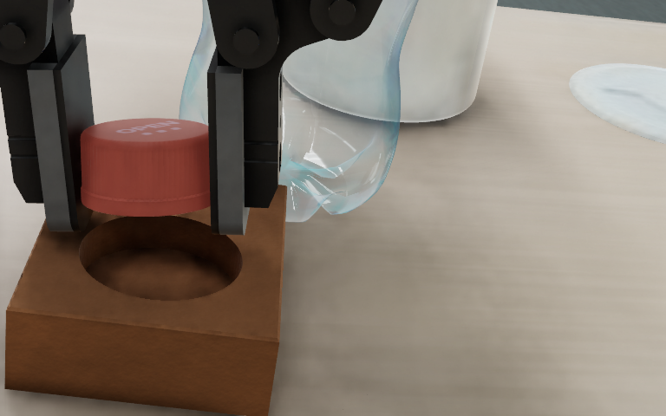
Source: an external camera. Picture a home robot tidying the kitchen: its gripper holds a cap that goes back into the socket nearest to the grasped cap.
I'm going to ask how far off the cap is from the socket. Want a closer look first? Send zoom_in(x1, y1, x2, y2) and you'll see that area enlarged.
zoom_in(0, 90, 320, 410)
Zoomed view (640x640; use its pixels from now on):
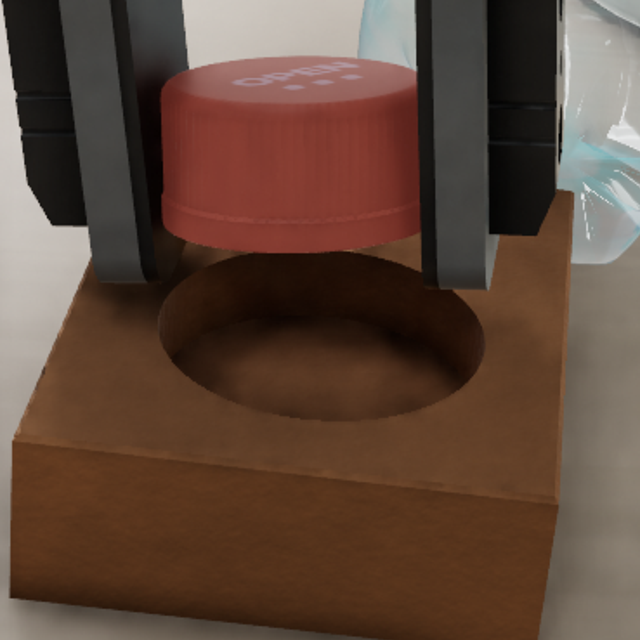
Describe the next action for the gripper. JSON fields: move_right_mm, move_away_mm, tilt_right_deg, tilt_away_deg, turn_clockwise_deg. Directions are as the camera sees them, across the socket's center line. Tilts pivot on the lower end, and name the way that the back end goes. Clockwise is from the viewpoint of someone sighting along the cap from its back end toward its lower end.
{"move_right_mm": 3.4, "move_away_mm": -4.0, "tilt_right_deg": 6, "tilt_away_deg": -14, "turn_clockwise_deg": 0}
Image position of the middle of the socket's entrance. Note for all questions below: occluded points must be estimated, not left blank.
[323, 329]
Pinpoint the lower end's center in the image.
[301, 217]
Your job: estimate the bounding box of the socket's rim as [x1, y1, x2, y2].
[157, 248, 484, 421]
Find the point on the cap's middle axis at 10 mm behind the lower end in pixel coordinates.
[298, 125]
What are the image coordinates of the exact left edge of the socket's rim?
[158, 316]
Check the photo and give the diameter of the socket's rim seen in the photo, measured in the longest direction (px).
328
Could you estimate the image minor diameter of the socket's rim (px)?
171
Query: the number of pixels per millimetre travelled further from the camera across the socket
4.9
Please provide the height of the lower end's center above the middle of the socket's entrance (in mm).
11.3
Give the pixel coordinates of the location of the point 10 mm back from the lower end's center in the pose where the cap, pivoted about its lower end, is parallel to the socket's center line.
[308, 133]
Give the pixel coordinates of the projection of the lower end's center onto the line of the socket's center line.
[332, 238]
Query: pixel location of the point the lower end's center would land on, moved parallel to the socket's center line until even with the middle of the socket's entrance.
[293, 307]
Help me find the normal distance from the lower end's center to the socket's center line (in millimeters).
5.2
